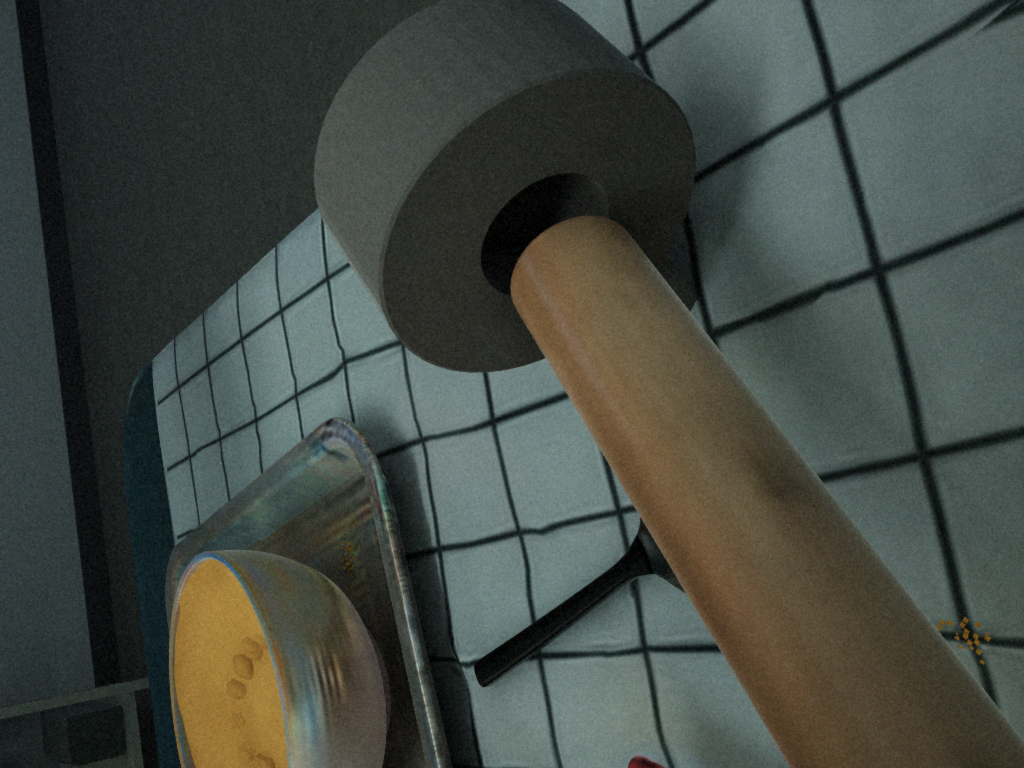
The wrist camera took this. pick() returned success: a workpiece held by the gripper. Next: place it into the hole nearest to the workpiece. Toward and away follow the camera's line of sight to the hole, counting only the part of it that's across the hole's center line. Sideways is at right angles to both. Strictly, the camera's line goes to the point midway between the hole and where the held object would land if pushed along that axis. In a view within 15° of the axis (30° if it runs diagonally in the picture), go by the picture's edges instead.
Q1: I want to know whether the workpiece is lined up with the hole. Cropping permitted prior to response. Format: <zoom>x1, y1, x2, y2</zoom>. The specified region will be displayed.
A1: <zoom>400, 10, 970, 580</zoom>
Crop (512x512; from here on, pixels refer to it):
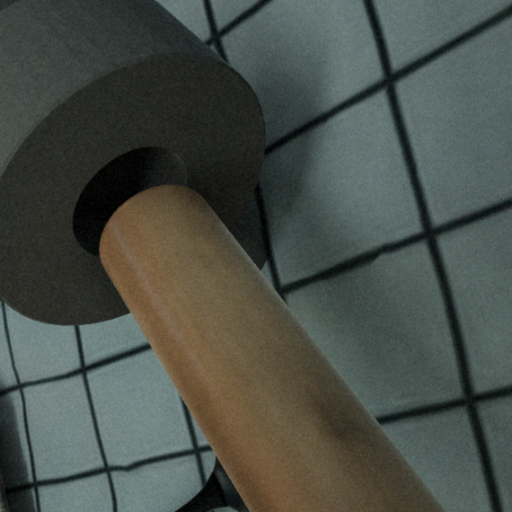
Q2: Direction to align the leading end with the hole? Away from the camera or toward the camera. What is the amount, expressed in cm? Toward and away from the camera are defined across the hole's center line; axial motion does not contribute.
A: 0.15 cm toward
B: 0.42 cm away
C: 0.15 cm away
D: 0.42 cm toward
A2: D
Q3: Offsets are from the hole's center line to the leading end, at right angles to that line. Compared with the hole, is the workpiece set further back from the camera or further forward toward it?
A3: Further back
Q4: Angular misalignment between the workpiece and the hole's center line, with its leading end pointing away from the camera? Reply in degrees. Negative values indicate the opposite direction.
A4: 6
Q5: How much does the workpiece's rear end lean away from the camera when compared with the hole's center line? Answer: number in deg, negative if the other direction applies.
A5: -6
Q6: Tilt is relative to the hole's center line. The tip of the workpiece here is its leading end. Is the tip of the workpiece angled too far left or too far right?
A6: Too far right
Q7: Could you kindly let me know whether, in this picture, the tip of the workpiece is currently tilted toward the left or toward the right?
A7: The tip is tilted toward the right.
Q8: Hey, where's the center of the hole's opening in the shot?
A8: (131, 203)
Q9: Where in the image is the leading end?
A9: (153, 233)
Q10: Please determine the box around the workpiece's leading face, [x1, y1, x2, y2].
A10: [97, 182, 207, 280]
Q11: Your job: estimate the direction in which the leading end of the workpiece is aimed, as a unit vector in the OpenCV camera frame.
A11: [-0.36, -0.65, 0.67]
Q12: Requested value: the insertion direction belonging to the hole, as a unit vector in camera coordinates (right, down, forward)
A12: [-0.47, -0.65, 0.60]
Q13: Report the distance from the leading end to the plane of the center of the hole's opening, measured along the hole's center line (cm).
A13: 0.72
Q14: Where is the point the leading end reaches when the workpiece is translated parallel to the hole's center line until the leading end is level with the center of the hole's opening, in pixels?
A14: (137, 214)
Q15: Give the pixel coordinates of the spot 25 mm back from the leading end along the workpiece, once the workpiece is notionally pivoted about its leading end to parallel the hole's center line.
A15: (213, 303)
